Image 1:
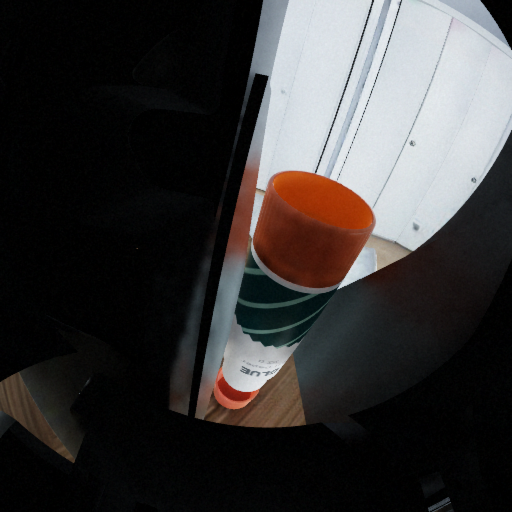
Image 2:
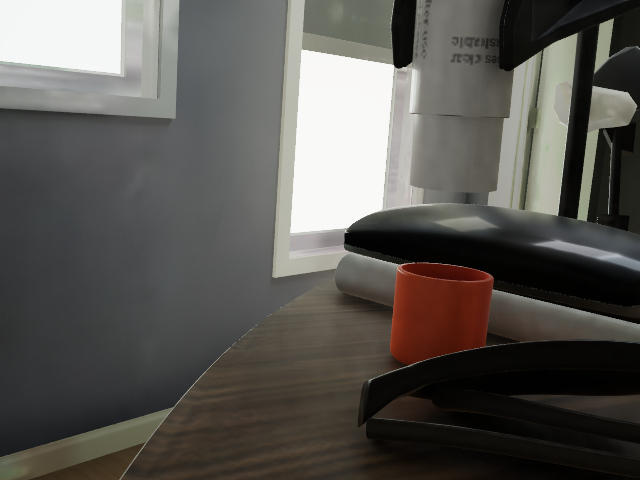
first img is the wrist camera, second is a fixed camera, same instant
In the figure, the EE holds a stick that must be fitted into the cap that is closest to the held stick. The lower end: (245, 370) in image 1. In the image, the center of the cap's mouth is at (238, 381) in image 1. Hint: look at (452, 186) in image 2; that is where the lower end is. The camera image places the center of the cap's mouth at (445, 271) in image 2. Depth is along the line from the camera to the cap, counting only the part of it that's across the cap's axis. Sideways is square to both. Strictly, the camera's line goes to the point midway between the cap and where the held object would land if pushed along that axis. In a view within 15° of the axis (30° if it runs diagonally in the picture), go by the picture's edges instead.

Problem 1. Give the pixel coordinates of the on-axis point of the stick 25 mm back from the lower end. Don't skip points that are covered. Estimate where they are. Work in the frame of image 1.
(256, 348)
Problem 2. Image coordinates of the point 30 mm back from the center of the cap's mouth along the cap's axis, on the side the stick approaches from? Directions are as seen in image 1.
(246, 365)
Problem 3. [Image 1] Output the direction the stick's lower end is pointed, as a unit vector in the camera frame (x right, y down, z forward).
[-0.21, 0.73, 0.65]
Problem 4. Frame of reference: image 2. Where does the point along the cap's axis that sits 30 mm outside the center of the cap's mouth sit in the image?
(456, 163)
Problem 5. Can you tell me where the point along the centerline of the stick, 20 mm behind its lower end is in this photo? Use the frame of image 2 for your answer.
(458, 112)
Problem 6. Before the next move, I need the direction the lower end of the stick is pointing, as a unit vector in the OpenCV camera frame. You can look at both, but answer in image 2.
[-0.04, 0.98, 0.20]
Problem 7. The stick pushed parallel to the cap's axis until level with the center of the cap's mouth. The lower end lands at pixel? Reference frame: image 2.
(443, 271)
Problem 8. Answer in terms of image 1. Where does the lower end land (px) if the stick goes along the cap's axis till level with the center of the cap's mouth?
(238, 382)
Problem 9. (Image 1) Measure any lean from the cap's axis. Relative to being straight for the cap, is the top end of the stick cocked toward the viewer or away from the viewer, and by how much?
Away from the viewer, 3.7°
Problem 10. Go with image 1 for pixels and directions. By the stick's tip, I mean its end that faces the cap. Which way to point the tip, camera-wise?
Away from the camera.
